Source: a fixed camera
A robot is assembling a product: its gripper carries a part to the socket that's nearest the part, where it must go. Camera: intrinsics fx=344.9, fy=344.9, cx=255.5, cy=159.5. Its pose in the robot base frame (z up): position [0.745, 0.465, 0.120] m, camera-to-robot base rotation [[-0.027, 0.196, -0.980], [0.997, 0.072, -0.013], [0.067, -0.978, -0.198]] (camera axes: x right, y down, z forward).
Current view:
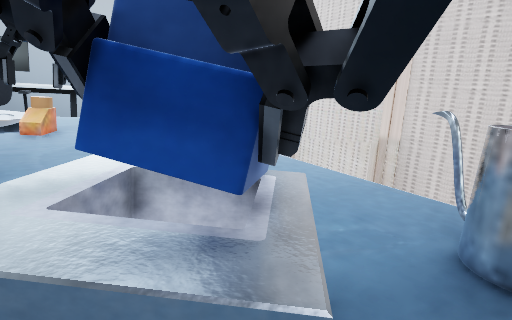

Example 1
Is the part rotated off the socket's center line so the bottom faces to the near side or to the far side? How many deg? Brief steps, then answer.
If it were straight, the part would be seen about 78° from end-on
It's seen about 79° from end-on
Its tail end leans 79 - 78 = 1° to the far side, so its bottom points to the near side
Answer: 1 degree to the near side

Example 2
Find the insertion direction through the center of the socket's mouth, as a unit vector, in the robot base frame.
[0.00, 0.00, -1.00]

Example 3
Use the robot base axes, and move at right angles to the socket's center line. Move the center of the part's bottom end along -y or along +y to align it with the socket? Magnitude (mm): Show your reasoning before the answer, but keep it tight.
Move right ≈ -4.6 mm, along [-0.23, 0.97, 0.00]
Move to the far side ≈ -12.5 mm, along [-0.97, -0.23, 0.00]
y: -4.6 × 0.97 + -12.5 × -0.23 = -1.6 mm
Answer: 1.6 mm -y

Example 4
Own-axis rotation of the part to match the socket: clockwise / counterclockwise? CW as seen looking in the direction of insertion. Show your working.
Across its bottom, its midline runs from x=121, y=143 to x=257, y=181
Matched to the socket, that would run from x=117, y=144 to x=258, y=179
So it's rolled about 5° clockwise
Answer: counterclockwise

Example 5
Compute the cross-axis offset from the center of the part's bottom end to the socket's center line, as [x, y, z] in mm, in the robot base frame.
[13.2, -1.7, 0.0]

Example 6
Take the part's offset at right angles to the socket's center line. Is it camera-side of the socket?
No.

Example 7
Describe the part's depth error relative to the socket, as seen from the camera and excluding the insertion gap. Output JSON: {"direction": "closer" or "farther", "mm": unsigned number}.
{"direction": "farther", "mm": 12.5}

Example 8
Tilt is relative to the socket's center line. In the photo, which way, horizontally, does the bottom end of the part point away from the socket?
Left

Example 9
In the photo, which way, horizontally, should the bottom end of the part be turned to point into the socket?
Right
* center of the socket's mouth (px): x=175, y=190
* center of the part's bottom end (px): x=187, y=161
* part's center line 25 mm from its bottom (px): x=199, y=104
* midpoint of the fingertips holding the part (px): x=192, y=122
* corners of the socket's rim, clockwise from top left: x=43, y=209, x=133, y=166, x=261, y=178, x=244, y=229
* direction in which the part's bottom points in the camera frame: [-0.23, 0.96, 0.14]
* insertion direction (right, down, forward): [-0.07, 0.98, 0.20]
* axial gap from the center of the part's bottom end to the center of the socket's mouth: 9.0 mm
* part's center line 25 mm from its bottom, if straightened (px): x=188, y=103
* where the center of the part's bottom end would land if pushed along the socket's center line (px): x=186, y=182
